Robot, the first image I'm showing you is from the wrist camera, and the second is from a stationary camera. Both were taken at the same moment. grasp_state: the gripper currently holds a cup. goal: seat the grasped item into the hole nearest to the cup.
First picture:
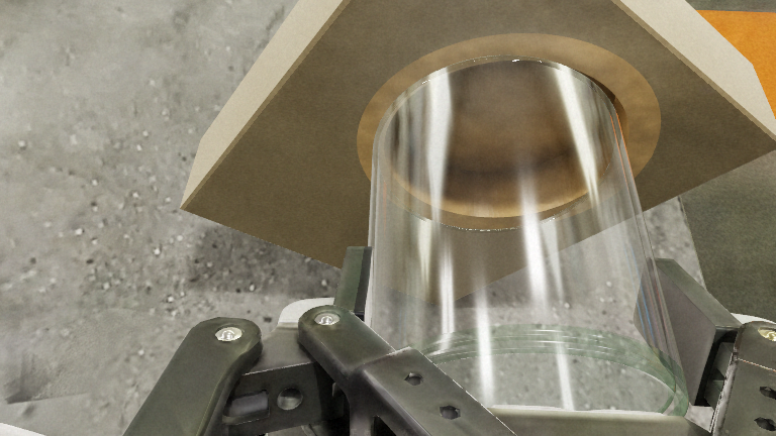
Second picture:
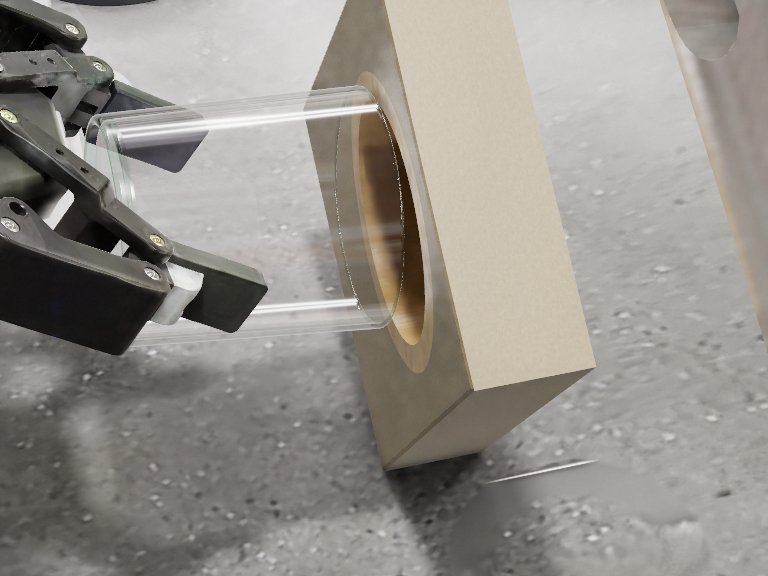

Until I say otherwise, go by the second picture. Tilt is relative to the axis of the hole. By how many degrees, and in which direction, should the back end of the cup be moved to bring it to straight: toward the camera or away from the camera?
4°, away from the camera
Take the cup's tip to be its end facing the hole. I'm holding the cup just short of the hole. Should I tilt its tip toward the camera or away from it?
Toward the camera.
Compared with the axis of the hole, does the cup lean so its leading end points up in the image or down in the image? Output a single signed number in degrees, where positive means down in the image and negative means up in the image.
+4
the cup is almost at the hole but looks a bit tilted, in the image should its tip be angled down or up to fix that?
its tip should be angled up.
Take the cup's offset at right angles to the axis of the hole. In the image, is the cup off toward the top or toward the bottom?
Top
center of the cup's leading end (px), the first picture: (492, 155)
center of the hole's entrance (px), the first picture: (502, 152)
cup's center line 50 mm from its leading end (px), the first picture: (504, 279)
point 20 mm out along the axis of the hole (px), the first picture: (505, 199)
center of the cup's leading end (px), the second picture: (370, 207)
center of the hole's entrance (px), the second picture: (390, 223)
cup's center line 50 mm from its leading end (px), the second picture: (224, 220)
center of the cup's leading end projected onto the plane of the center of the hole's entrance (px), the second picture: (386, 204)
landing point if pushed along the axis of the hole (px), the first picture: (492, 142)
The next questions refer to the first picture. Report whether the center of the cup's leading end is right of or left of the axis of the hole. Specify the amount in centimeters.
left, 0.34 cm
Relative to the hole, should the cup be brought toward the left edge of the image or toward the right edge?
It should be brought toward the right edge.
